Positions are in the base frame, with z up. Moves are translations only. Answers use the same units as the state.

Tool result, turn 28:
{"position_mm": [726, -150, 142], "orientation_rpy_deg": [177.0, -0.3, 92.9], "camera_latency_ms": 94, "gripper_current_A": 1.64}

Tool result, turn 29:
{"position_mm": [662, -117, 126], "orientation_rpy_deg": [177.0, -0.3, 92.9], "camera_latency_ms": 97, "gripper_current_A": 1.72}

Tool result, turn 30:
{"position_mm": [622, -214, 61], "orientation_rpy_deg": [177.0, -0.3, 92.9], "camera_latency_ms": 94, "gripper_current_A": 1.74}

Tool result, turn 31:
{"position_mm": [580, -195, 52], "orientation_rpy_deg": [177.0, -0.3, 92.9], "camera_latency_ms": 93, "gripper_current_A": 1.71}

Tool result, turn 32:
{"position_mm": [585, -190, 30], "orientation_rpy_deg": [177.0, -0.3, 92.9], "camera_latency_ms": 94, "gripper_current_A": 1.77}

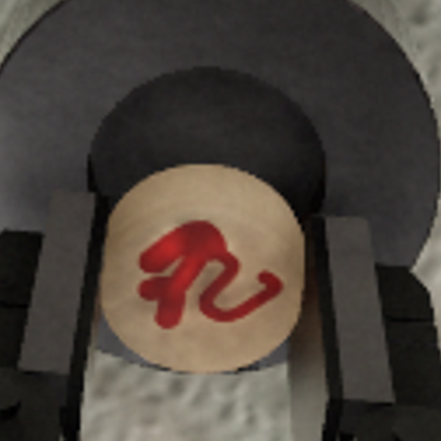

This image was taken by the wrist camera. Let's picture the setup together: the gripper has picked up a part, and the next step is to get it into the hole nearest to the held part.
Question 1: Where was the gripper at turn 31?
[580, -195, 52]
